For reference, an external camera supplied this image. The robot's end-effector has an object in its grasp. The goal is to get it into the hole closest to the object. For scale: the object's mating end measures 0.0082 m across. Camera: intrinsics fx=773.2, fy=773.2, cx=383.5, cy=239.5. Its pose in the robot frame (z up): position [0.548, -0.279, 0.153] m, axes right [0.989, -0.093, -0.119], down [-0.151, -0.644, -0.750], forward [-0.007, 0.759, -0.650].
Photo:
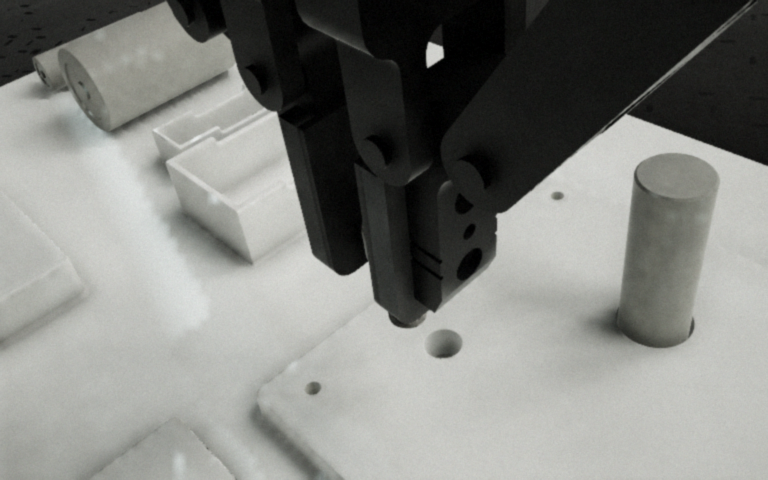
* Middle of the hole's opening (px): (442, 343)
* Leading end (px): (407, 314)
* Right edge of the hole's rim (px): (461, 341)
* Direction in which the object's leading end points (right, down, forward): [0.11, 0.68, 0.72]
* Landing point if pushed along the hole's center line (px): (416, 371)
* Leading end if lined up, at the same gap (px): (436, 286)

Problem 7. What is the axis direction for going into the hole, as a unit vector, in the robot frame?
[0.00, 0.00, -1.00]

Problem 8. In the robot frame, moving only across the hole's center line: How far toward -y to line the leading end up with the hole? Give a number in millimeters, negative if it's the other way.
-7

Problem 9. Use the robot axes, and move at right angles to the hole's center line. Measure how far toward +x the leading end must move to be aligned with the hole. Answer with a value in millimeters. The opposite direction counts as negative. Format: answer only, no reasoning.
7

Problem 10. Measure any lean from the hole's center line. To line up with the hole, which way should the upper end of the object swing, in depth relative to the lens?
Away from the lens

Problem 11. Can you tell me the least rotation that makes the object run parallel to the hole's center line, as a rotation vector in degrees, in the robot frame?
[-6, 0, 0]

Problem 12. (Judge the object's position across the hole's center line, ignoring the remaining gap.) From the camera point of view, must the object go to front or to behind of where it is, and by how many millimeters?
To behind, 8 mm

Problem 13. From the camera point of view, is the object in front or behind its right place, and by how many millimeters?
In front, 8 mm
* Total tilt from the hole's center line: 5.6°
